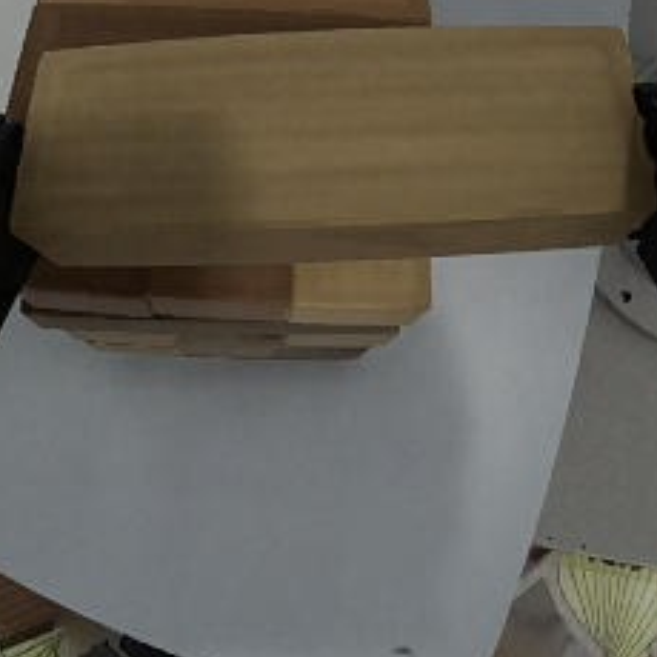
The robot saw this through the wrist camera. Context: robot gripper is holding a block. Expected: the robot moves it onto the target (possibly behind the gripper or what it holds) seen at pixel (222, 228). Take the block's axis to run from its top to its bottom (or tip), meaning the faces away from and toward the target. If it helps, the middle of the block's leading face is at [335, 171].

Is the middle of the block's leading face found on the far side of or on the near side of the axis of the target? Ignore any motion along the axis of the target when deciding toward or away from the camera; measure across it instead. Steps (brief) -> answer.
Bottom at [335, 171], target at [222, 228]
Gap along the axis ≈ 27.4 mm
Pushed straight on, it lands at [309, 247]
Its miss has a component of 5.5 px to the near side
Scale that way ≈ 6.11 px/mm
Offset = 5.5 / 6.11 = 0.9 mm
Answer: Near side
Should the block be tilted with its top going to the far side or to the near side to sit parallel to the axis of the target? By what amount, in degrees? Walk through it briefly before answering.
Bottom at [335, 171]
10 mm back along its center line: [332, 132]
If it were straight, that would be at [349, 129]
The difference has a component of 4.4 px to the near side
At about 8.48 px/mm, that's 4.4 / 8.48 = 0.5 mm
Its top leans asin(0.5 / 10) = 3° that way, so its bottom points to the far side
Answer: Far side, 3°
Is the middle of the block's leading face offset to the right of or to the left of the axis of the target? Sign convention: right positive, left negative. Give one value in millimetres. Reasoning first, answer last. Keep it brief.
Bottom at [335, 171], target at [222, 228]
Gap along the axis ≈ 27.4 mm
Pushed straight on, it lands at [309, 247]
Its miss has a component of 88.5 px right
Scale that way ≈ 6.5 px/mm
Offset = 88.5 / 6.5 = 13.6 mm
Answer: 13.6
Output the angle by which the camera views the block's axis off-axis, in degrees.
24°
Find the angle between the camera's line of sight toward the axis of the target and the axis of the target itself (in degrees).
20°
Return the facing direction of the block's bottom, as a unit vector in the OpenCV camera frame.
[0.04, 0.41, 0.91]
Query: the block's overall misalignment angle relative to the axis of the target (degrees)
11°
